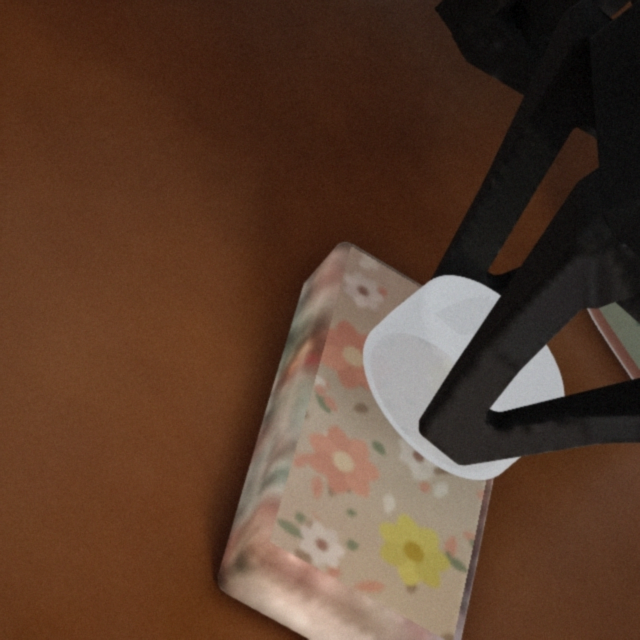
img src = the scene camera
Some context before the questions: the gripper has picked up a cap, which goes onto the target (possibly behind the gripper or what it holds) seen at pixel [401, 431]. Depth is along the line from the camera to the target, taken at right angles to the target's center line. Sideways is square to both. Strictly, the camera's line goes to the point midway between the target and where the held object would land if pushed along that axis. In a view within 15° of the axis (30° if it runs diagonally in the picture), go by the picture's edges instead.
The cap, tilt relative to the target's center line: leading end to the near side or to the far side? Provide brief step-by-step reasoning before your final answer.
If it were straight, the cap would be seen about 51° from end-on
It's seen about 59° from end-on
Its back end leans 59 - 51 = 8° to the far side, so its leading end points to the near side
Answer: near side
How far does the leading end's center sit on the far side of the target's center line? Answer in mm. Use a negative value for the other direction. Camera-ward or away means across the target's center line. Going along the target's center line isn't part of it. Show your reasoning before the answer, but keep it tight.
Leading end at (436, 401), target at (401, 431)
Gap along the axis ≈ 19.3 mm
Pushed straight on, it lands at (391, 446)
Its miss has a component of 18.0 px to the near side
Scale that way ≈ 2.77 px/mm
Offset = 18.0 / 2.77 = 6.5 mm
Answer: -6.5
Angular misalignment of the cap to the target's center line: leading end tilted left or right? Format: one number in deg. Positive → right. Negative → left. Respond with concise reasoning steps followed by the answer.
Leading end at (436, 401)
10 mm back along its center line: (465, 375)
If it were straight, that would be at (461, 376)
The difference has a component of 2.3 px right
At about 4.46 px/mm, that's 2.3 / 4.46 = 0.5 mm
Its back end leans asin(0.5 / 10) = 3° that way, so its leading end points left
Answer: -3
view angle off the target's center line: 50°
